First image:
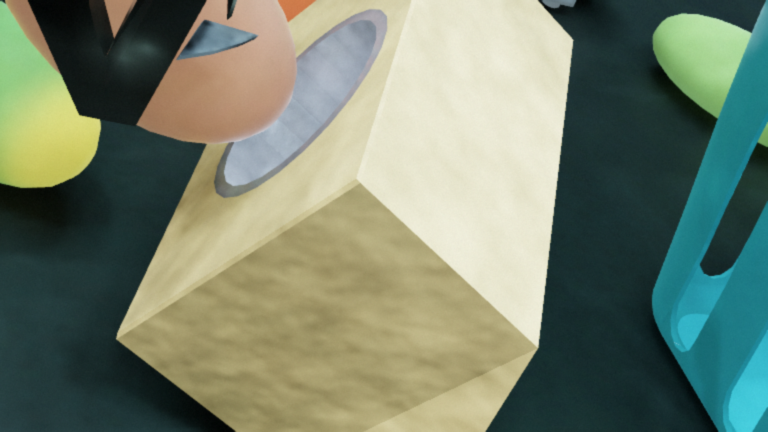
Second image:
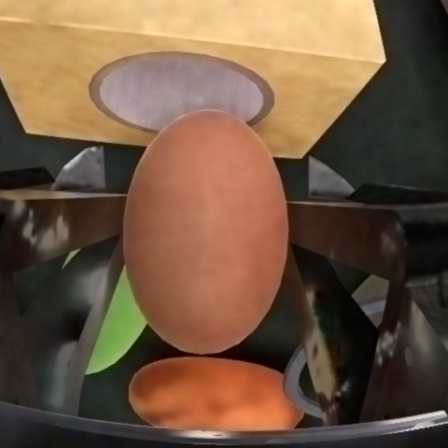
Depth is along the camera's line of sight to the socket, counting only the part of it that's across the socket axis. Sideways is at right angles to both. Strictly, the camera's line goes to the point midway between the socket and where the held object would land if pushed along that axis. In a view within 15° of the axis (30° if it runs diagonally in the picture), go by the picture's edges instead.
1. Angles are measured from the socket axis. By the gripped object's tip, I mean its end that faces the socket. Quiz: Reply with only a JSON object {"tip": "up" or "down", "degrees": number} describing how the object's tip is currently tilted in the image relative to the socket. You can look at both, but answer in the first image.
{"tip": "up", "degrees": 3.8}
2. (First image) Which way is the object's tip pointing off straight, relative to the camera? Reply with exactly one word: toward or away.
toward
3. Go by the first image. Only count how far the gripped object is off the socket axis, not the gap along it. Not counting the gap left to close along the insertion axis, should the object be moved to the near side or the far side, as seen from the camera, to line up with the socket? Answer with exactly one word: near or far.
far
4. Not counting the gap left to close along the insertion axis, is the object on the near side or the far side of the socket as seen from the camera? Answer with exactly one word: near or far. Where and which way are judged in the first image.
near
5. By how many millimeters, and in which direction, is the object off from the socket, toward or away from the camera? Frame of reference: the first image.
6.8 mm toward the camera
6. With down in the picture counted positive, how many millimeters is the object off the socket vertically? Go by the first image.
4.3 mm
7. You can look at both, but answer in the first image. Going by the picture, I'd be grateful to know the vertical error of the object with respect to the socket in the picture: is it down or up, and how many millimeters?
Down, 4.3 mm
